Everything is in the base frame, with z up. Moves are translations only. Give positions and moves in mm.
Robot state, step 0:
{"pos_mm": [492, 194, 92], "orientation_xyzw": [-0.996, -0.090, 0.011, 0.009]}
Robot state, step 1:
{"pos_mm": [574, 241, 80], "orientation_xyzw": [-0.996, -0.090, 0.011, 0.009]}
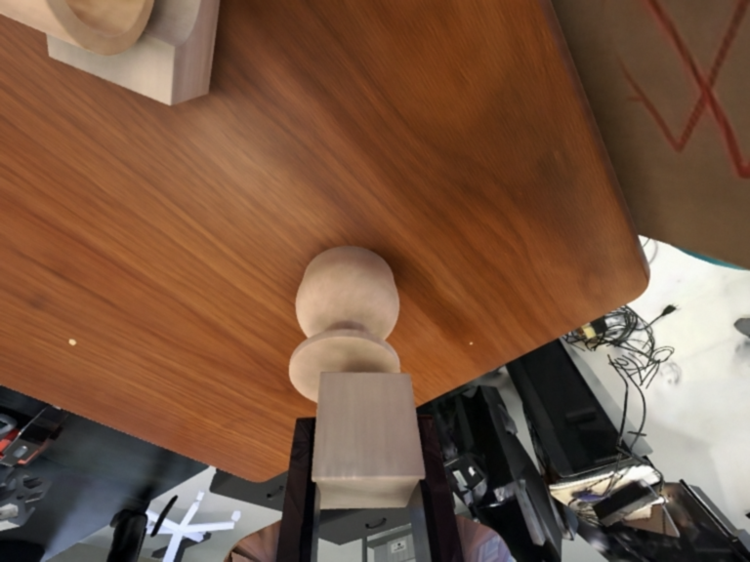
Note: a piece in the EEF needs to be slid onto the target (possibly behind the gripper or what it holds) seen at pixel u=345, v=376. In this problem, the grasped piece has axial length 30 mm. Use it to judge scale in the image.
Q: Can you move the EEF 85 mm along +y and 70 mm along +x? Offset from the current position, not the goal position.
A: [70, 85, 0]
